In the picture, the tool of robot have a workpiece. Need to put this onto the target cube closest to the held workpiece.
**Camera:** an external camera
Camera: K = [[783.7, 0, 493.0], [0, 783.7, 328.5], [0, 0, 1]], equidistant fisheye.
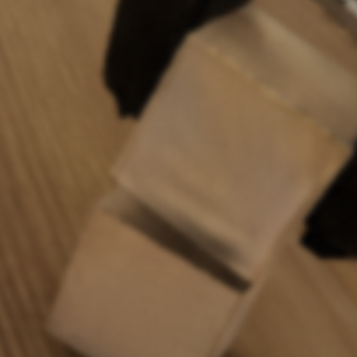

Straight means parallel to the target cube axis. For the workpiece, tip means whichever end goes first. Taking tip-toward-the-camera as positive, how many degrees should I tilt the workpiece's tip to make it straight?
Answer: 4.3 degrees

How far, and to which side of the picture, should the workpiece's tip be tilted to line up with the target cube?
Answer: 4.9° to the right

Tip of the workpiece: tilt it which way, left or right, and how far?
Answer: 4.9° to the right
